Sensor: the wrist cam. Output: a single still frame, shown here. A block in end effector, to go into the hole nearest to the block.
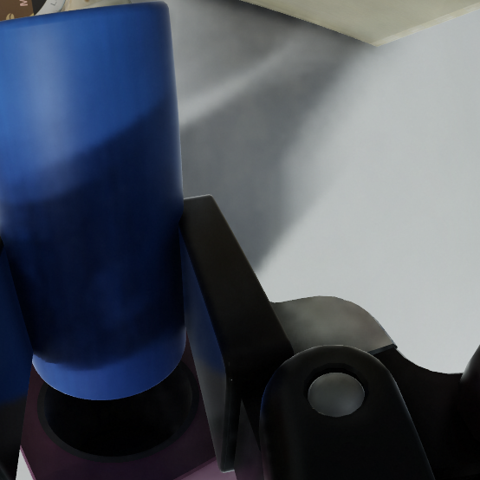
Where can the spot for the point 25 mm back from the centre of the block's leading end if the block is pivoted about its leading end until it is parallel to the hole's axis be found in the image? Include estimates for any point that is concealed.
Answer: (93, 233)
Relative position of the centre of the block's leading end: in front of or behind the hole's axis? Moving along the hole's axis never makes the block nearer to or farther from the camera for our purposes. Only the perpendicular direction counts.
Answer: behind
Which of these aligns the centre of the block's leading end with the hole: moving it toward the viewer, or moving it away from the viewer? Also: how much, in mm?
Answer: 2.2 mm toward
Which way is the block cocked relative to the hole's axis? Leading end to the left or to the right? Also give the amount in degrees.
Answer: 0°
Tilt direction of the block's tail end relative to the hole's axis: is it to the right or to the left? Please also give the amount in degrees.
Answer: 0°
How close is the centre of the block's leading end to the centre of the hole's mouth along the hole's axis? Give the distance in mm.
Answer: 13.4 mm
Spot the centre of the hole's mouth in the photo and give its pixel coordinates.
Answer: (117, 396)
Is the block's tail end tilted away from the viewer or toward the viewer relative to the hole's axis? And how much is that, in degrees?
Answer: 0°
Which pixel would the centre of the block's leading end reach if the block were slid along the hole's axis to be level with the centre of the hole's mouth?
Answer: (113, 389)
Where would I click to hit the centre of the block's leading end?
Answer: (108, 344)
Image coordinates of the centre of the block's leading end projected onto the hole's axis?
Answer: (111, 351)
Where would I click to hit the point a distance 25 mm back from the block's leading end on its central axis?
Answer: (93, 232)
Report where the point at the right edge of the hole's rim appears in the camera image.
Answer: (190, 384)
